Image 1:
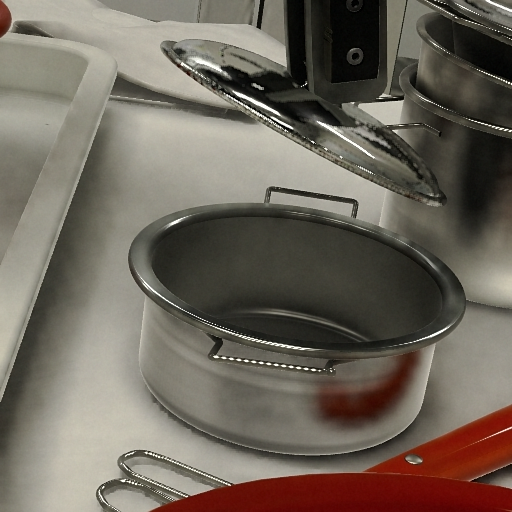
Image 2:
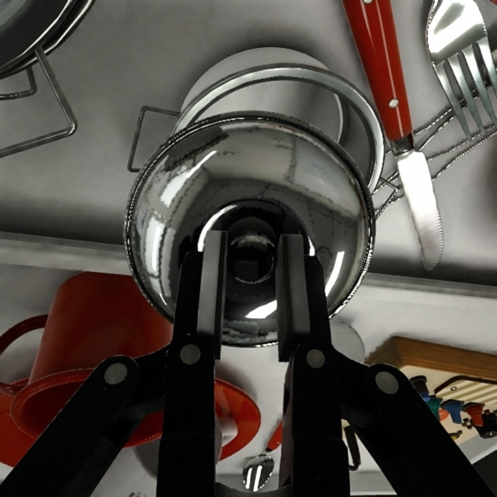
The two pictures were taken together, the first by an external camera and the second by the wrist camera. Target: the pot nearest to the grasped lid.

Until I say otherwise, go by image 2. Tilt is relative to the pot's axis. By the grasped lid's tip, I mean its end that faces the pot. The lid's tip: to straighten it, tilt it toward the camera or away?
Toward, by 23.0°.

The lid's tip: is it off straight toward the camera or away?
Away, by 23.0°.

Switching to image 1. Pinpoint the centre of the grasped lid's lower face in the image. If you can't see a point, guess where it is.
[302, 126]

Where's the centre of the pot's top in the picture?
[298, 267]

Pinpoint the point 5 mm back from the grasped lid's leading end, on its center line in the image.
[310, 111]

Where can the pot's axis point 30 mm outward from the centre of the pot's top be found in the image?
[314, 172]

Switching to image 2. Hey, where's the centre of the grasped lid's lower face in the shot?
[250, 240]

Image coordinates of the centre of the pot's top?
[274, 178]

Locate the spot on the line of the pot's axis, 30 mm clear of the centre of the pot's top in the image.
[285, 222]

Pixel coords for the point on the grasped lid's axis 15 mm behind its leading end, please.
[251, 256]

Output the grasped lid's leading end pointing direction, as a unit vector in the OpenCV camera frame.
[-0.03, -0.38, 0.92]

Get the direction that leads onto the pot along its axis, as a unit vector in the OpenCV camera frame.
[-0.10, -0.70, 0.70]

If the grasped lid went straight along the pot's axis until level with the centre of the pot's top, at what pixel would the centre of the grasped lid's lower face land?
[241, 180]

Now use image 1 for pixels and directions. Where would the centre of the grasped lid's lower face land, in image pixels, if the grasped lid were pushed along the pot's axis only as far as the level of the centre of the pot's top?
[283, 245]
